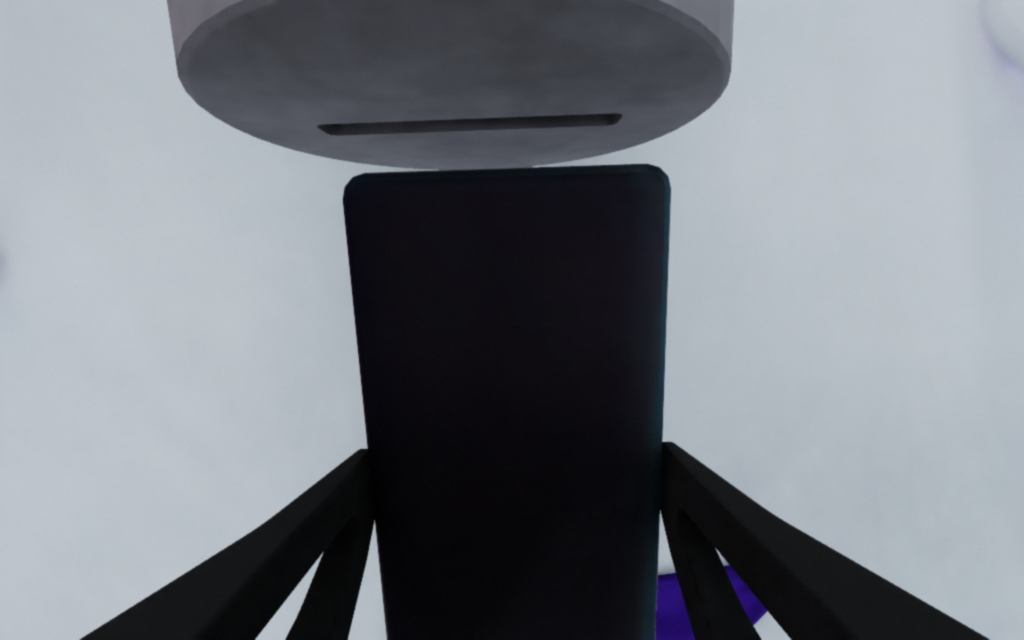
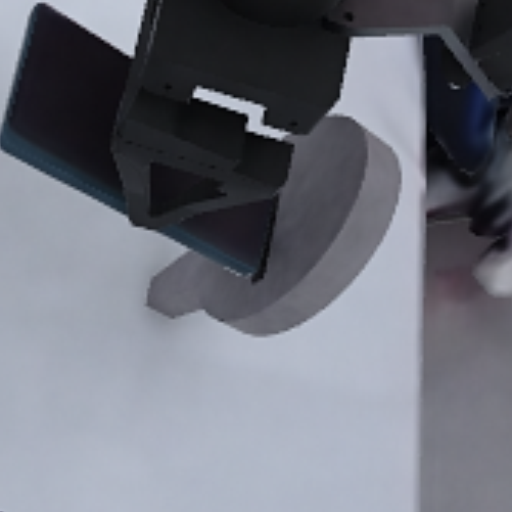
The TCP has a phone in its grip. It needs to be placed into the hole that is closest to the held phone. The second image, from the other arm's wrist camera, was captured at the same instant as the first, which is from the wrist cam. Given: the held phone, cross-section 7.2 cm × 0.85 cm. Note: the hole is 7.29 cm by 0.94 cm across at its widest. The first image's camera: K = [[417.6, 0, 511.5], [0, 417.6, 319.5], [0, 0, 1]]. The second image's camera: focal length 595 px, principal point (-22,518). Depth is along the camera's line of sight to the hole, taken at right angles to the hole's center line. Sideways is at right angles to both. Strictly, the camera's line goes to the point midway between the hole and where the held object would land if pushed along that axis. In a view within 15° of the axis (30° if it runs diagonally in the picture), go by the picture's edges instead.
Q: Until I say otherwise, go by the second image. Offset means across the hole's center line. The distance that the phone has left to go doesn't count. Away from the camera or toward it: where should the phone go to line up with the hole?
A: Away from it
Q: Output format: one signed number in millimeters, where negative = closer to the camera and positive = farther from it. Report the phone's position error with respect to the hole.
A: -14.2
